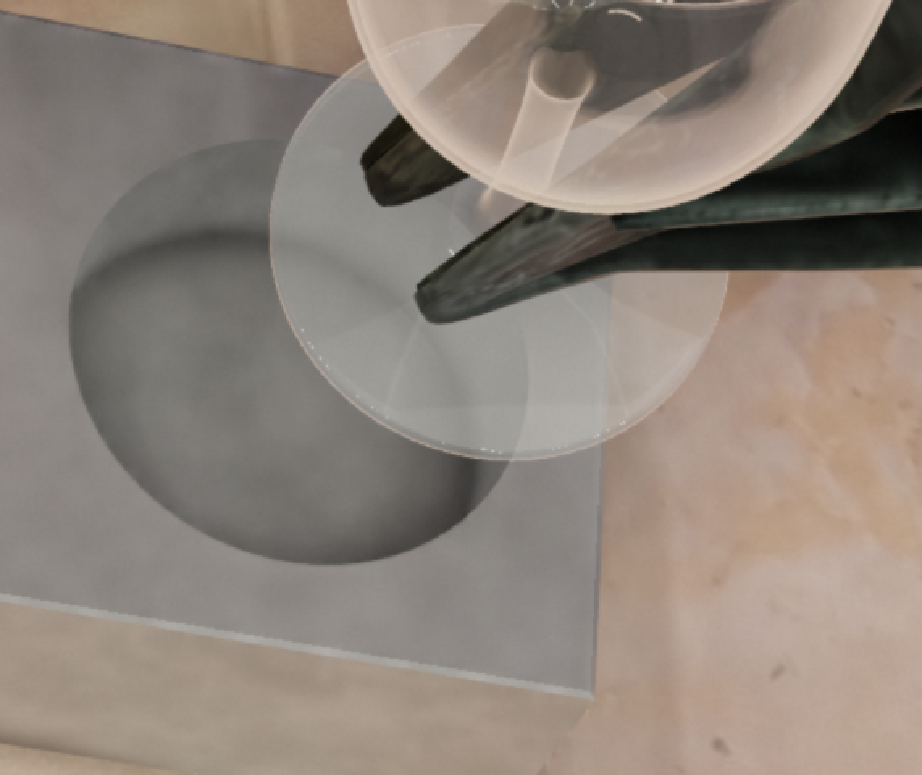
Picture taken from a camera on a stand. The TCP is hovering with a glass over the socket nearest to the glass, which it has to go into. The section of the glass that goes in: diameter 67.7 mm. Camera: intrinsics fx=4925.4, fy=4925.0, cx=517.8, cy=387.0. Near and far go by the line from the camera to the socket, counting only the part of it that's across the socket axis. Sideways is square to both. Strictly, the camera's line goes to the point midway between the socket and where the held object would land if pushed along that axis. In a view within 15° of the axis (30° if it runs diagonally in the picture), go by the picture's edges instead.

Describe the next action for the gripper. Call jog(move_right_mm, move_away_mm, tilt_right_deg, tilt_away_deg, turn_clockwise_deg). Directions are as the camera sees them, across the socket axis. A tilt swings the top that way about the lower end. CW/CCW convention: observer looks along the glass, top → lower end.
jog(-17.0, -25.8, 4, 11, 0)
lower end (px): [499, 242]
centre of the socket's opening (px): [301, 348]
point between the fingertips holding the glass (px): [399, 222]
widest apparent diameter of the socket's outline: 474 px
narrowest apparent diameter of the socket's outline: 406 px
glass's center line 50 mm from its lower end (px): [548, 113]
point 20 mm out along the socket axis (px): [336, 286]
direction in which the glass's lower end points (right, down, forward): [-0.14, 0.33, 0.94]
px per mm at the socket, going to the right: 6.9
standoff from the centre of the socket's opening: 11.6 mm
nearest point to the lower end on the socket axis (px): [321, 312]
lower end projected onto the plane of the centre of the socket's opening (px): [477, 278]
